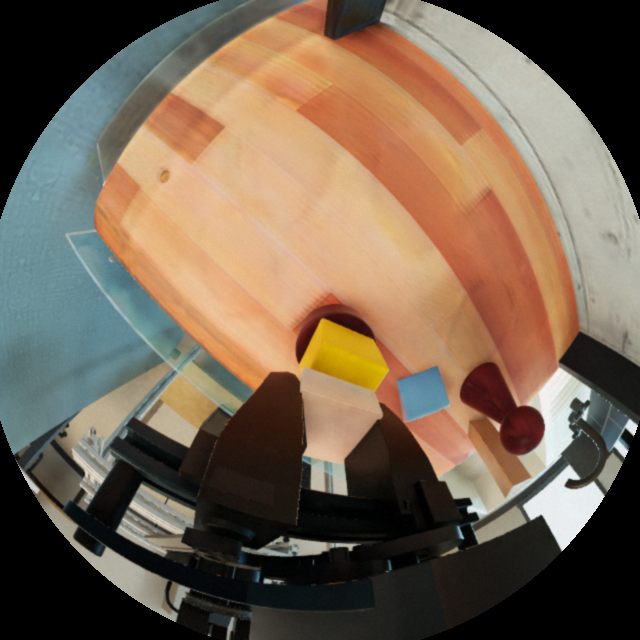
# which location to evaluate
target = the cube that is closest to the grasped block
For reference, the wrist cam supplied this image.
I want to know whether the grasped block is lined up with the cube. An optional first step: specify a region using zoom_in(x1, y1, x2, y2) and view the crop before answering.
zoom_in(220, 310, 460, 550)
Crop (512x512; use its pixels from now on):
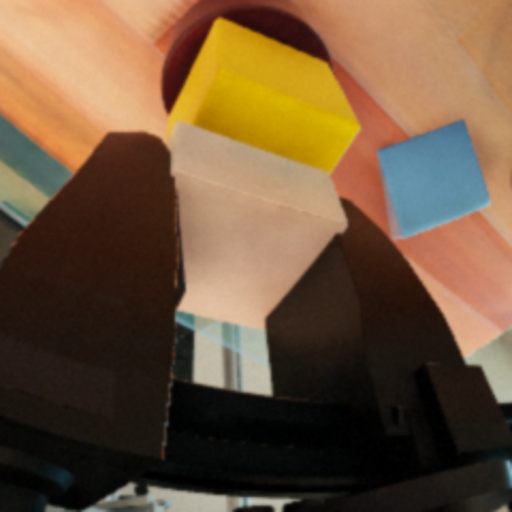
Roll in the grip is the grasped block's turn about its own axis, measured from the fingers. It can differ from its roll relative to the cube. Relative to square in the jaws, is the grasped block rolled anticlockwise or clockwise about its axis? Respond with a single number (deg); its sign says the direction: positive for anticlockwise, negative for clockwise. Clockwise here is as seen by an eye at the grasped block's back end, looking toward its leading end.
1
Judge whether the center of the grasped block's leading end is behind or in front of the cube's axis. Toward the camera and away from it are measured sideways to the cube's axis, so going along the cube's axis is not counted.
Behind
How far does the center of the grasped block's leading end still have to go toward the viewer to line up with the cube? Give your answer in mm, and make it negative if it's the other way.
5.4
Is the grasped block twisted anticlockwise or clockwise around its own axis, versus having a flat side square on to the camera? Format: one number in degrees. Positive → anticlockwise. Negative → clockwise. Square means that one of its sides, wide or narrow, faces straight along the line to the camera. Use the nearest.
-27
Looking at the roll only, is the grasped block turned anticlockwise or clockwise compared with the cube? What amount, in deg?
1° anticlockwise
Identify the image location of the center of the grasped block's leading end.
(222, 207)
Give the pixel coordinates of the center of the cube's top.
(258, 163)
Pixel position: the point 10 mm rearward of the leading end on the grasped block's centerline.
(224, 246)
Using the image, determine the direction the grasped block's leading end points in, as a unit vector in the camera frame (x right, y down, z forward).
[-0.02, -0.31, 0.95]
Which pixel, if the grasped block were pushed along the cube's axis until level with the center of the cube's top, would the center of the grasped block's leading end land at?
(221, 190)
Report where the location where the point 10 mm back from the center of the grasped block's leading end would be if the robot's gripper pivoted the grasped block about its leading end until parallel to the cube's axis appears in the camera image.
(223, 247)
